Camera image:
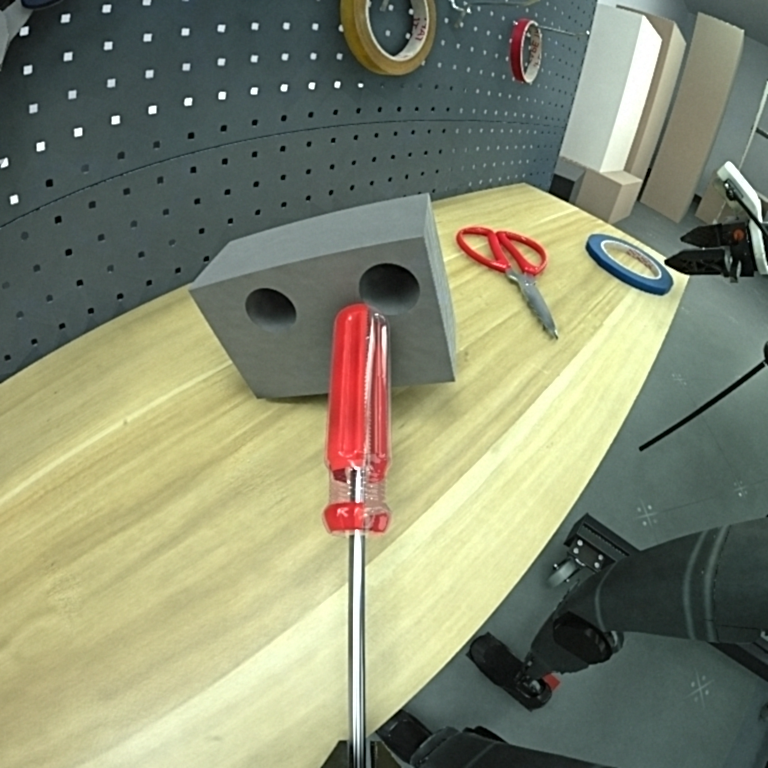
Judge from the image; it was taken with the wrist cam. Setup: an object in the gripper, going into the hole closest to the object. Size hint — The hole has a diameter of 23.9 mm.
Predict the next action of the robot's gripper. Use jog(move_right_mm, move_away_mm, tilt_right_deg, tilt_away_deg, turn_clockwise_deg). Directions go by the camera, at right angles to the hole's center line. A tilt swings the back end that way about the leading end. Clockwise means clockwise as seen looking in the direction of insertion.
jog(7.6, -14.5, -11, -11, 0)

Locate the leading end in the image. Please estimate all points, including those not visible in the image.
(361, 316)

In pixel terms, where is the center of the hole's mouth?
(389, 290)

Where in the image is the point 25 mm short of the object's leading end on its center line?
(360, 368)

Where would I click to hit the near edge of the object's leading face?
(366, 301)

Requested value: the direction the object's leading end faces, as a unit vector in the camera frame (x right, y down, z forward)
[-0.01, -0.86, 0.51]

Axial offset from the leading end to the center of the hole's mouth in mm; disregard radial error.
1.9 mm

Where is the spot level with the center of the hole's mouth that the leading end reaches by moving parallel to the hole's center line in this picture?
(362, 313)

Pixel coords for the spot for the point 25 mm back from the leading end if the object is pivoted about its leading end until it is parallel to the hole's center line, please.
(349, 358)

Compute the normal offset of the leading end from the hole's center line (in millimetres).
16.4
